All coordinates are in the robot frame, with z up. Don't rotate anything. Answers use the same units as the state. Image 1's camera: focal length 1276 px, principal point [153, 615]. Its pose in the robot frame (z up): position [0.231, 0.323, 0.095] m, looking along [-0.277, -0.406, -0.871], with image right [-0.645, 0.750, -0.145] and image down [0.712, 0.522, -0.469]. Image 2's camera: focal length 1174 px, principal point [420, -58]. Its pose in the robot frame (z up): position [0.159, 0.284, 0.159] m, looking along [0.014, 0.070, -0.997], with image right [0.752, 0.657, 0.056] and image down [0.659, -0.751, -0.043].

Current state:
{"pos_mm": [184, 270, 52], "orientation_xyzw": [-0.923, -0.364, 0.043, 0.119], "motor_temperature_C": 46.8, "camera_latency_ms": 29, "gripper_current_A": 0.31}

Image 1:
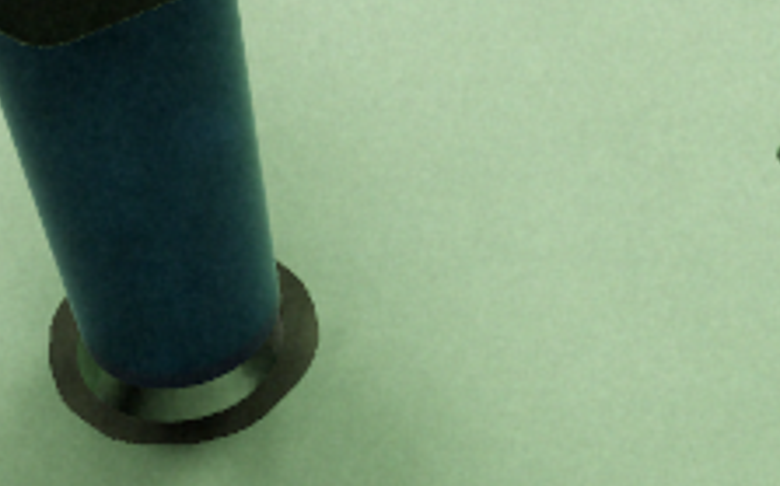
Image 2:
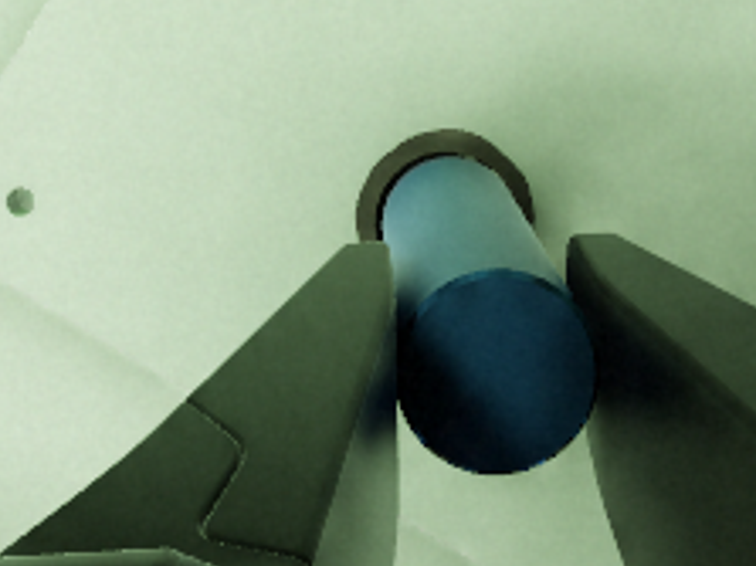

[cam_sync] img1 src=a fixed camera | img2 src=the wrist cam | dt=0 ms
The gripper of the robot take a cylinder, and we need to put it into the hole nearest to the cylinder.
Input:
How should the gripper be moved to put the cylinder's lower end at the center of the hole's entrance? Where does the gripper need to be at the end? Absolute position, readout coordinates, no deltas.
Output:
[184, 269, 49]
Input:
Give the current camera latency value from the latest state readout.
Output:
29 ms
